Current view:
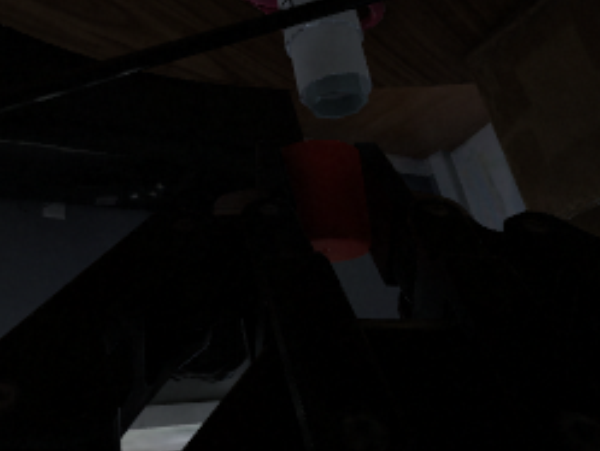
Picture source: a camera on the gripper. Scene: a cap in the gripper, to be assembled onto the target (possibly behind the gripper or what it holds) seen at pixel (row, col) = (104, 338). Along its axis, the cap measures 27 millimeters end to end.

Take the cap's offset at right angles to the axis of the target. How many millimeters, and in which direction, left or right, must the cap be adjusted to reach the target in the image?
10.1 mm, right
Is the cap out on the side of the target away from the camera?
No
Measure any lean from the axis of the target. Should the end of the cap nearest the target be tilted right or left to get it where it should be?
left
